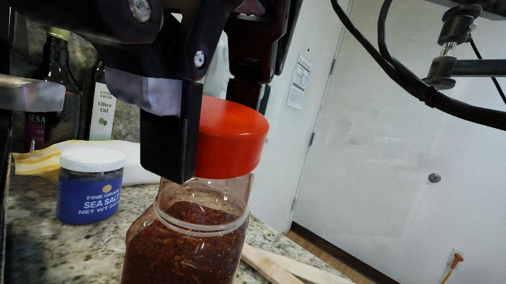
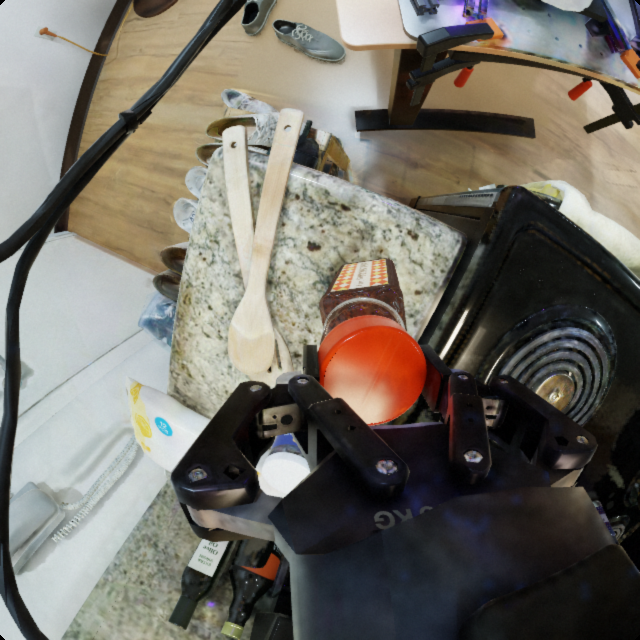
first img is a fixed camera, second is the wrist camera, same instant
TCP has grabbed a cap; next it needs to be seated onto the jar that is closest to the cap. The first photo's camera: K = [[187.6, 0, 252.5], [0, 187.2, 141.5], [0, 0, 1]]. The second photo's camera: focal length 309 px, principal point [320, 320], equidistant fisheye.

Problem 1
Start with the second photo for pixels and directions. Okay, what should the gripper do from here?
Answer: Tilt the cap's back end 13° left and 7° farther from the camera, pivoting on its leading end. Move the cap 3 mm left and 1 mm closer to the camera. Then slide it straight on.
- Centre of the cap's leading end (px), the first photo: [210, 147]
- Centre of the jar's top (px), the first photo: [211, 166]
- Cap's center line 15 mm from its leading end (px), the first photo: [215, 122]
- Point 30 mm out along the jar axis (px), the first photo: [222, 114]
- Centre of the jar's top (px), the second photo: [362, 352]
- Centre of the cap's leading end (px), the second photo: [366, 363]
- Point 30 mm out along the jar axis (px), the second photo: [358, 379]
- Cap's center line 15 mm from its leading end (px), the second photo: [372, 375]
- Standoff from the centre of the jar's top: 11 mm
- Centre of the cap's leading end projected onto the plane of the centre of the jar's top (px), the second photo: [367, 354]
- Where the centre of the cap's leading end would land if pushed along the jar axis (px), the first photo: [206, 166]
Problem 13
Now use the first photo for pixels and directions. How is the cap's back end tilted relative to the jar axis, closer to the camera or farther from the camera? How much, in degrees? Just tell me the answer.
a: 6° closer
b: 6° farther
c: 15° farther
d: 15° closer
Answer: d
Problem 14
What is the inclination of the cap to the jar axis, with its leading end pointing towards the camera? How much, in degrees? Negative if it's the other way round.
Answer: -15
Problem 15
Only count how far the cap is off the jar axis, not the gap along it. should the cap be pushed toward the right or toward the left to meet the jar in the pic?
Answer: toward the right
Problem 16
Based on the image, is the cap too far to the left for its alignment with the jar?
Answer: Yes
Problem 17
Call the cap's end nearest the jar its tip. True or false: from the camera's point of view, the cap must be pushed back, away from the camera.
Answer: True
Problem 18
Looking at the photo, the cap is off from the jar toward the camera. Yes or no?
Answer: Yes
